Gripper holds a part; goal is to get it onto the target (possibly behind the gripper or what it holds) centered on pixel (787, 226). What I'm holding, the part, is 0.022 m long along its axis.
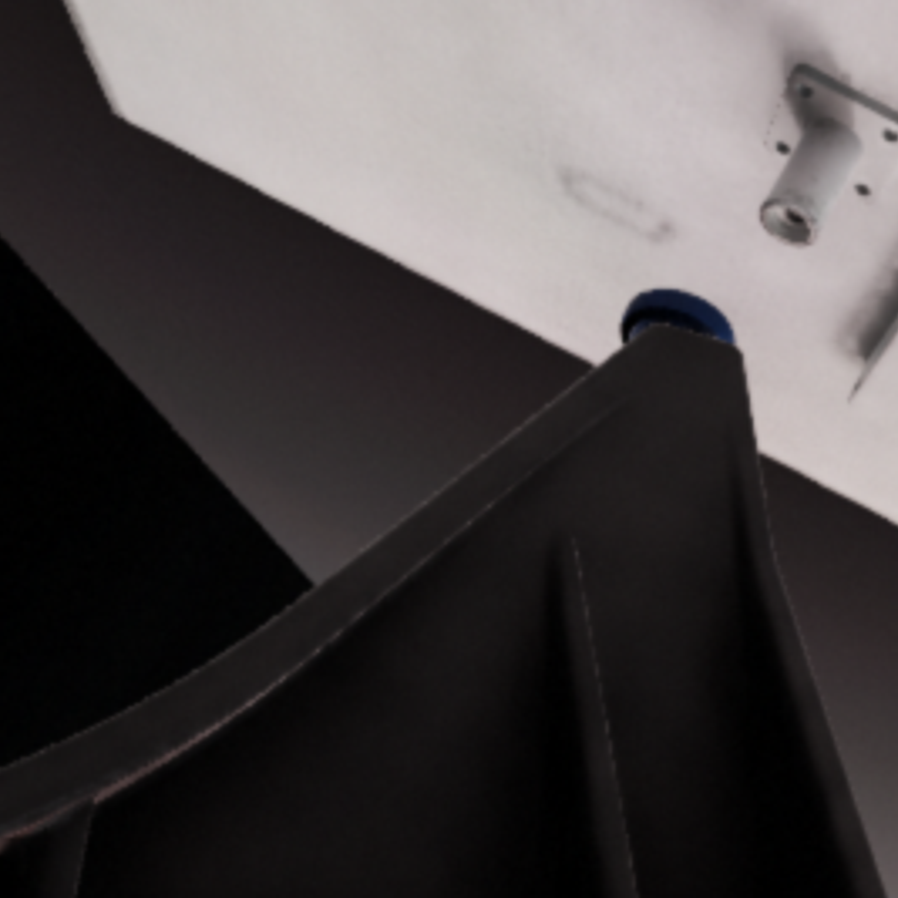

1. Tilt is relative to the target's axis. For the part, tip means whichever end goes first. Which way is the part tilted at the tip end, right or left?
Left
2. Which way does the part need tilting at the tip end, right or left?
Right
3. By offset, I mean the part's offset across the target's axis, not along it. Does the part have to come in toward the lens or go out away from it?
in
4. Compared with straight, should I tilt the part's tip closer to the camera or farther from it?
Closer to the camera.
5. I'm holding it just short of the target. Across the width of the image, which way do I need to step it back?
To the right.
